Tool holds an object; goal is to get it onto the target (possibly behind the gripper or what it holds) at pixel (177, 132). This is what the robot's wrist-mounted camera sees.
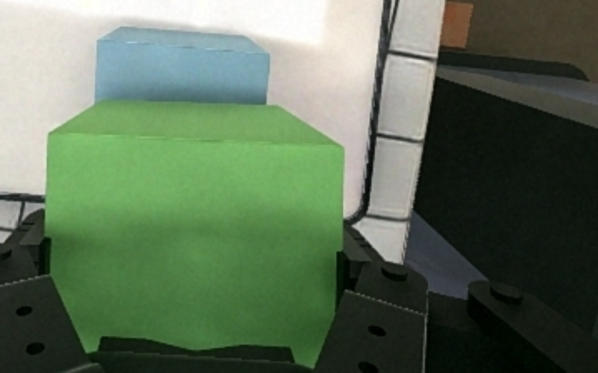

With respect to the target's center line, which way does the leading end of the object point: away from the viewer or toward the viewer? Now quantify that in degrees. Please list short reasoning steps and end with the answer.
If it were straight, the object would be seen about 25° from end-on
It's seen about 18° from end-on
Its tail end leans 25 - 18 = 7° toward the viewer, so its leading end points away from the viewer
Final answer: 7° away

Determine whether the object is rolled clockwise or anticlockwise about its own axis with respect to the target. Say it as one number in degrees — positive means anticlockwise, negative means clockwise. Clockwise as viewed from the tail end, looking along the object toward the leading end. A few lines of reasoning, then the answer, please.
Across its leading end, its midline runs from (98, 185) to (277, 193)
Matched to the target, that would run from (98, 181) to (277, 198)
So it's rolled about 3° anticlockwise
Final answer: 3

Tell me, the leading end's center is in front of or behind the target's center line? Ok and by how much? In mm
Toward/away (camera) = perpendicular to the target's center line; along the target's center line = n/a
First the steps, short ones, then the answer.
Leading end at (187, 189), target at (177, 132)
Gap along the axis ≈ 5.3 mm
Pushed straight on, it lands at (187, 183)
Its miss has a component of 51.9 px away from the viewer
Scale that way ≈ 2.36 px/mm
Offset = 51.9 / 2.36 = 22.0 mm
Final answer: 22.0 mm behind
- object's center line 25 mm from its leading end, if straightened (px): (188, 222)
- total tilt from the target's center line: 7°
